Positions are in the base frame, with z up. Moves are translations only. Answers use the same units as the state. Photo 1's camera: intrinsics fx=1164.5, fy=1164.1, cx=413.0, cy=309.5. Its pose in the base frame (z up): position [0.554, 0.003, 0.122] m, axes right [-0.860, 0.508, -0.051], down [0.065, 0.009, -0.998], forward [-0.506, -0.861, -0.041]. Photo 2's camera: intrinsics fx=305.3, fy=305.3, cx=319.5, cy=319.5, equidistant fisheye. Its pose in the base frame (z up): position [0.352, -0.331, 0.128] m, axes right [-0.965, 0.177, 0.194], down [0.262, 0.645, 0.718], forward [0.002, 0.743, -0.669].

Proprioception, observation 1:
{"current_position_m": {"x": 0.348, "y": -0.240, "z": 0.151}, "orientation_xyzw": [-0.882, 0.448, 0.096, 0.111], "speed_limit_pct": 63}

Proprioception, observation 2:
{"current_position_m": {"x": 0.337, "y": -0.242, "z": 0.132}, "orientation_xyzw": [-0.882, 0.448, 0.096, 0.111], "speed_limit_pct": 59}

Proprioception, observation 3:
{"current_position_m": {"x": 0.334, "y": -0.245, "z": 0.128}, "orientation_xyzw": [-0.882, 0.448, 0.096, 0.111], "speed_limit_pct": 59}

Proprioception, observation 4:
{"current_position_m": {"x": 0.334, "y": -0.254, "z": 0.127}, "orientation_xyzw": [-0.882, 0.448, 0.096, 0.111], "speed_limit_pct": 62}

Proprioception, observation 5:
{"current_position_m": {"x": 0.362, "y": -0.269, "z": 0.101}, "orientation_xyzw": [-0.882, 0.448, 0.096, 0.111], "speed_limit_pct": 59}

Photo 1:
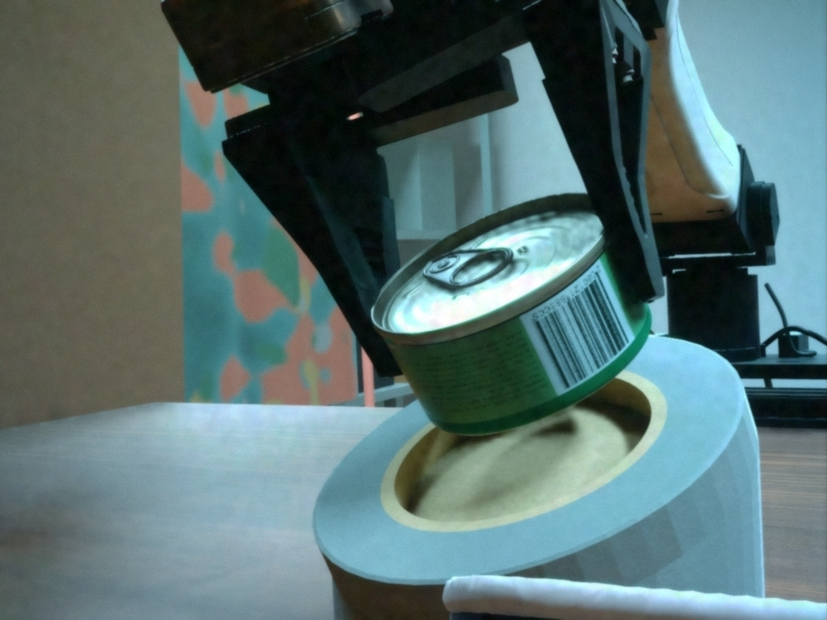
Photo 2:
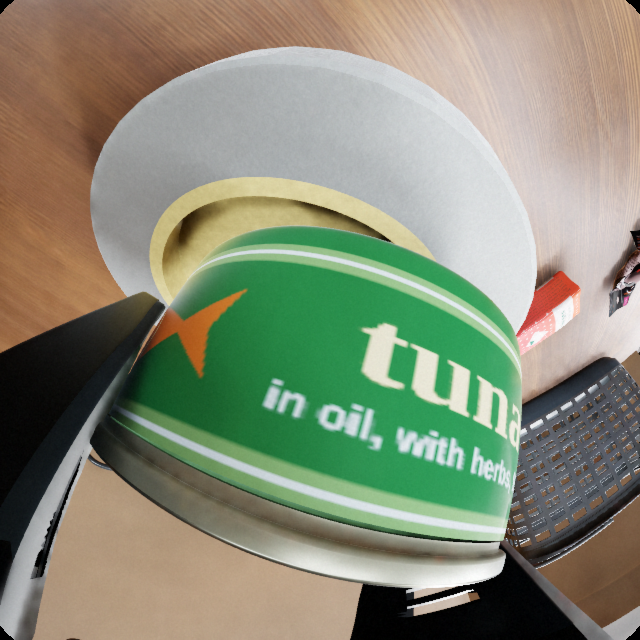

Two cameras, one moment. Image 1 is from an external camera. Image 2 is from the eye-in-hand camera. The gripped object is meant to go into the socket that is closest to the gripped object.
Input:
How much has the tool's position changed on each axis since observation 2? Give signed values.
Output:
{"x": 0.025, "y": -0.027, "z": -0.031}
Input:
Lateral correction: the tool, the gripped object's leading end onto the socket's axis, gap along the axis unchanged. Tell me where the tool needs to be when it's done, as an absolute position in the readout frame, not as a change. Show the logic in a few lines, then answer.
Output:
Now at {"x": 0.362, "y": -0.269, "z": 0.101}
Move by {"x": 0.017, "y": 0.006, "z": -0.008}
x: 0.362 + 0.017 = 0.379
y: -0.269 + 0.006 = -0.263
z: 0.101 - 0.008 = 0.093
=> {"x": 0.379, "y": -0.263, "z": 0.093}
